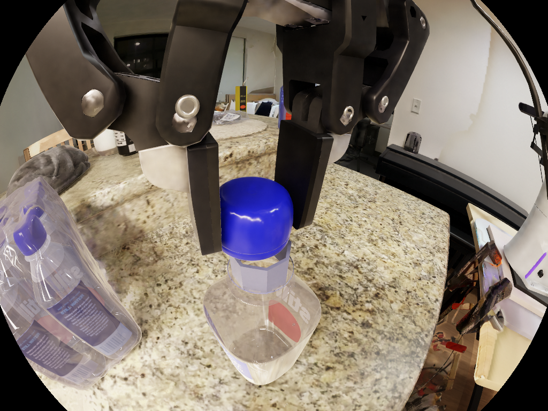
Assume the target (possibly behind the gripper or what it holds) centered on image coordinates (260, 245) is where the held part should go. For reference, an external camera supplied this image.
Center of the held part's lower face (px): [251, 233]
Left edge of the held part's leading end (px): [214, 233]
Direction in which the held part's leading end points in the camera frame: [-0.07, 0.82, 0.56]
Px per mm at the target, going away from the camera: 1.7
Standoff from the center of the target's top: 3.3 mm
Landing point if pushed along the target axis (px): [251, 239]
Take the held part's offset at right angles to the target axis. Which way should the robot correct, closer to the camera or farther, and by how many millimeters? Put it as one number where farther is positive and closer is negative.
-3.8 mm
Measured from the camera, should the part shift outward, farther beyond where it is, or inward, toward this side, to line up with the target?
Inward
